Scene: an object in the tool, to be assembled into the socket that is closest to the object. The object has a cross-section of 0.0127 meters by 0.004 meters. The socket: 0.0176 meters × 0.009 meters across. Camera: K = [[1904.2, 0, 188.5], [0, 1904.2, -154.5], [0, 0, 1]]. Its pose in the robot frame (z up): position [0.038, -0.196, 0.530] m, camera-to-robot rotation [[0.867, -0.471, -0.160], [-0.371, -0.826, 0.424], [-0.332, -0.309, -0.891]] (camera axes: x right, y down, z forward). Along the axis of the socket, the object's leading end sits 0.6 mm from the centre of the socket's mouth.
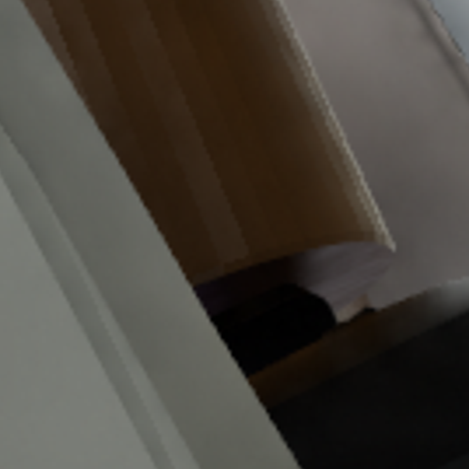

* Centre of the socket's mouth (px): (194,340)
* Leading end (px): (241,323)
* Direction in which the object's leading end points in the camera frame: [-0.40, -0.84, 0.38]
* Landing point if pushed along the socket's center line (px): (238,316)
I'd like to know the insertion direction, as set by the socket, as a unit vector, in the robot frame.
[0.00, 1.00, 0.00]
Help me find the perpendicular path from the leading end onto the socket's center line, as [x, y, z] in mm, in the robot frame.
[-3.9, 0.0, -0.9]
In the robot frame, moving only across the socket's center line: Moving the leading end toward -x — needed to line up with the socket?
Yes
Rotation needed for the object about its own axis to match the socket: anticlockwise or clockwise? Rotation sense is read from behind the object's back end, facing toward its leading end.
Anticlockwise
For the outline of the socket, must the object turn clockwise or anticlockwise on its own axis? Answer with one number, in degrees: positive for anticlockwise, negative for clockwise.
9
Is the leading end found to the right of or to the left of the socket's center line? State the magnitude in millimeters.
3.6 mm right
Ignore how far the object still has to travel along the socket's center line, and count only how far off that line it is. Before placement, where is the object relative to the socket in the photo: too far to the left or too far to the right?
It's too far to the right.
